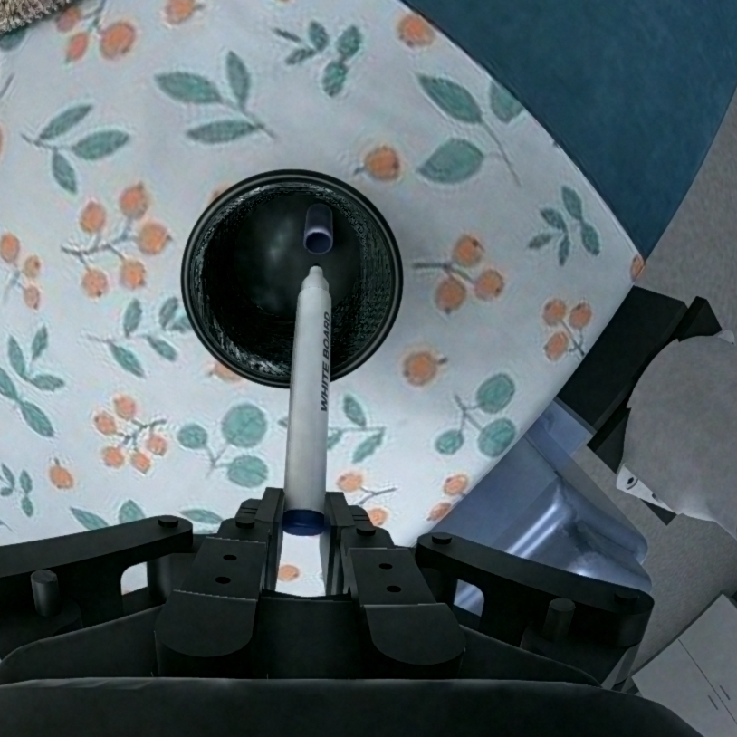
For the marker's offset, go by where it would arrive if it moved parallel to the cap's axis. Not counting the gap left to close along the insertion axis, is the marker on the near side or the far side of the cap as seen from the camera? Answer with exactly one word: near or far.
near

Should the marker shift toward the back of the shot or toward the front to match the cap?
Toward the back

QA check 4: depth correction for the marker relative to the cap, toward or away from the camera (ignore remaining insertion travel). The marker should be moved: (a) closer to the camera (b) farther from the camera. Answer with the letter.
b
